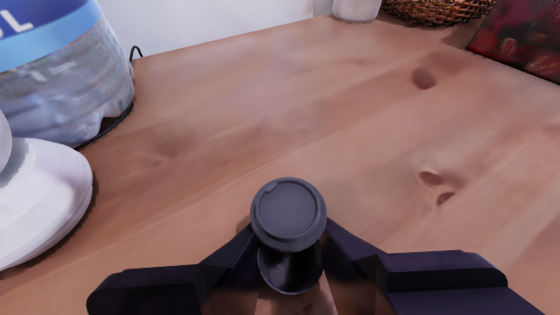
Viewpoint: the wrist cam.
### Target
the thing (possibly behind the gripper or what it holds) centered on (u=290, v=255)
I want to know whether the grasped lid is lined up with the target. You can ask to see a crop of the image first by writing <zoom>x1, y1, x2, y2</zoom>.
<zoom>190, 105, 400, 315</zoom>
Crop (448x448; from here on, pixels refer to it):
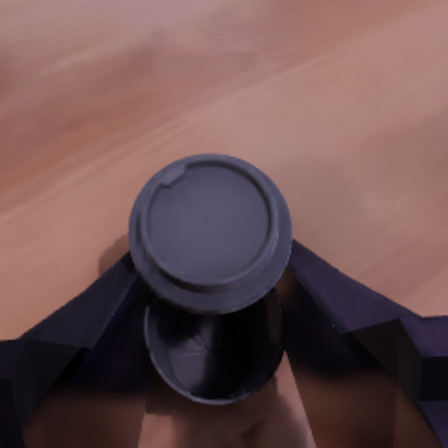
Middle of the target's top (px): (215,321)
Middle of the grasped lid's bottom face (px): (209,229)
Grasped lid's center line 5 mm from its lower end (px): (208,220)
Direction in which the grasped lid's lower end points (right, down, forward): [0.06, 0.58, 0.82]
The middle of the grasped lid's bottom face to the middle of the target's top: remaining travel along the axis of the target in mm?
Can't tell exactly when looking along the axis: about 4 to 16 mm. A look from the side would settle it.
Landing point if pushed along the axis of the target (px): (208,241)
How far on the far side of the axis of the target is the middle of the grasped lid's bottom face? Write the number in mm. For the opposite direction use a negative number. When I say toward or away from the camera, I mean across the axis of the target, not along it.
17.6
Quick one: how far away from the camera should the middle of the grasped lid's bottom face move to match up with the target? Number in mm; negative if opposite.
-17.6
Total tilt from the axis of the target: 4 deg
